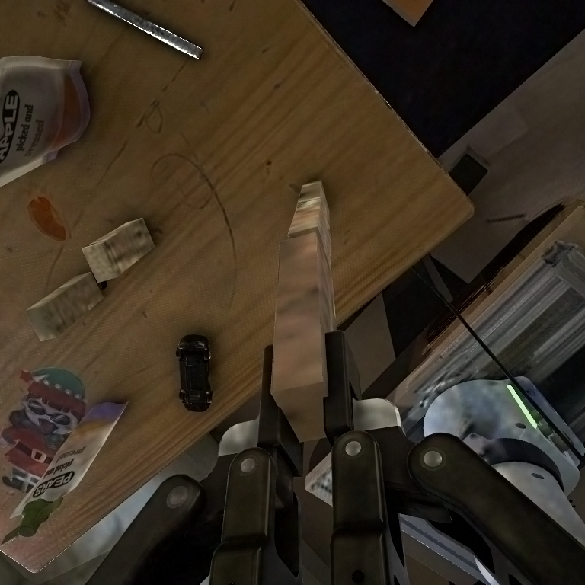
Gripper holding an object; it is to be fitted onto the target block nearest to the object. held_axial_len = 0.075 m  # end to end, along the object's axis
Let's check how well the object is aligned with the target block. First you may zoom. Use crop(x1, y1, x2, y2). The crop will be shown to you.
crop(100, 140, 420, 460)
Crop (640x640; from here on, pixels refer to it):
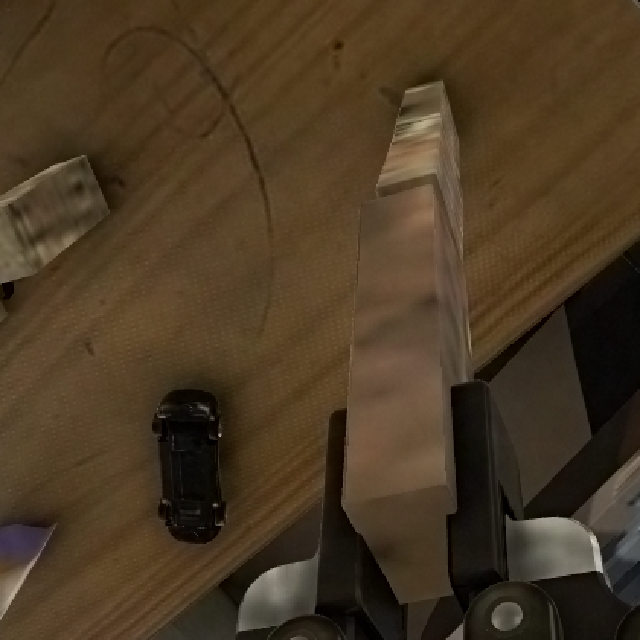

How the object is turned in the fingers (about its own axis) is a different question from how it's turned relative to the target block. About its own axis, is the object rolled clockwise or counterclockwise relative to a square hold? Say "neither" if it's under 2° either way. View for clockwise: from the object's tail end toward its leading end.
neither

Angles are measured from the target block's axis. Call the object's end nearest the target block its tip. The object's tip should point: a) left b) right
b

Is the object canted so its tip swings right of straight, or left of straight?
Left

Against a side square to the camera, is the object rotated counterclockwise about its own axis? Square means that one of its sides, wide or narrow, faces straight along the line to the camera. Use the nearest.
Yes

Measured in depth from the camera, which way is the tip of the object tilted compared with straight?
Toward the camera

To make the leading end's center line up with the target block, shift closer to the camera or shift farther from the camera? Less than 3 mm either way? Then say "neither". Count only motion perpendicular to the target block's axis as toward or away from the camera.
Farther

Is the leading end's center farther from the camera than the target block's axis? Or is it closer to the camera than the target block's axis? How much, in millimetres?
Closer, 8.4 mm
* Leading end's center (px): (414, 242)
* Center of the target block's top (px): (419, 229)
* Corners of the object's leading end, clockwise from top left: (358, 202), (432, 181), (466, 279), (397, 297)
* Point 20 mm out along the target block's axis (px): (415, 256)
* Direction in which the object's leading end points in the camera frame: [0.01, -0.63, 0.78]
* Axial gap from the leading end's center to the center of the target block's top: 35.3 mm
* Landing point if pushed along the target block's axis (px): (421, 195)
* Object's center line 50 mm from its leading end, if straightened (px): (398, 342)
